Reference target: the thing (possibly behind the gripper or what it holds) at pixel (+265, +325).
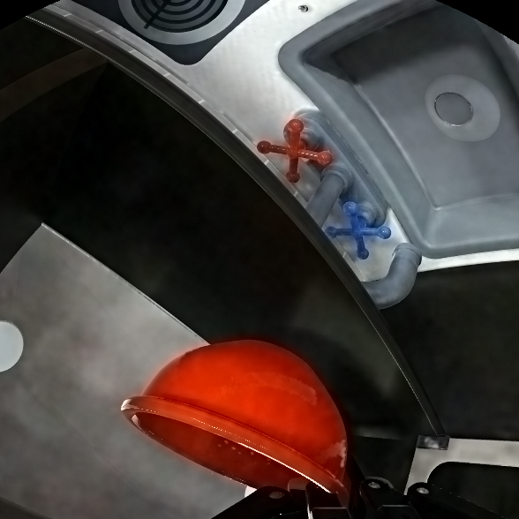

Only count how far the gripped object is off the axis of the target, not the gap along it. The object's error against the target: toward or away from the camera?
Toward
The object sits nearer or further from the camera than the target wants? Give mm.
Nearer, 14.9 mm.
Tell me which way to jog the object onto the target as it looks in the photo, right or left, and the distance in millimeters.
Left, 12.8 millimeters
